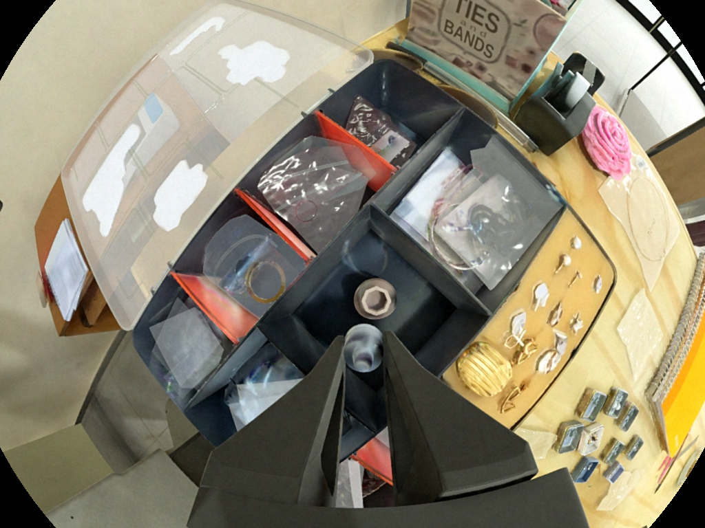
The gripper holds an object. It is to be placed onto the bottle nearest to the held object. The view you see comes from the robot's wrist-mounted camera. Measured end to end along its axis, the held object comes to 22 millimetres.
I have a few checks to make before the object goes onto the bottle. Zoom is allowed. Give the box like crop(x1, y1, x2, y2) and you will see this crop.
crop(290, 250, 440, 400)
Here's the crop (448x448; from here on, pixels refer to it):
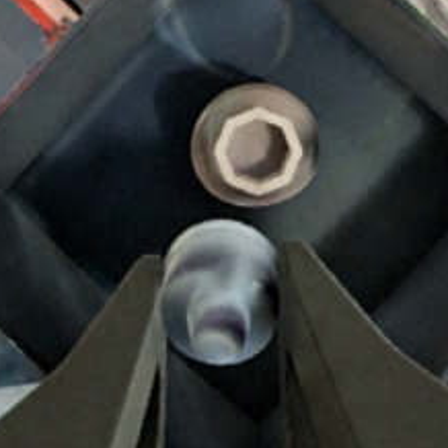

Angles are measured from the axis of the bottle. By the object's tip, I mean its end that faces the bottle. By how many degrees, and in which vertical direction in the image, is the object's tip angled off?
9.5° up

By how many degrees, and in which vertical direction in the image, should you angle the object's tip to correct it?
9.5° down

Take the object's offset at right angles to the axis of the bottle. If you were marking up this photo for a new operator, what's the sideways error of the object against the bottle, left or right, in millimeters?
Left, 4.9 mm

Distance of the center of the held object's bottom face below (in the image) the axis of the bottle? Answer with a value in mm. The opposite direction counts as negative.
17.2

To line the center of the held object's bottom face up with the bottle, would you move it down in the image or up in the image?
up
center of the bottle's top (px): [258, 151]
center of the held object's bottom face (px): [223, 275]
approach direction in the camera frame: [0.07, 0.08, 0.99]

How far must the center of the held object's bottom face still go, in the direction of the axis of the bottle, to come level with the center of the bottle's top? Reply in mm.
Can't tell exactly from nearly end-on: probably 0 to 9 mm. A look from the side would settle it.
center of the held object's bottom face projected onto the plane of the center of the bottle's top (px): [224, 267]
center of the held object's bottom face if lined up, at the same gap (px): [258, 154]
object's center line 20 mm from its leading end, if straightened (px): [218, 311]
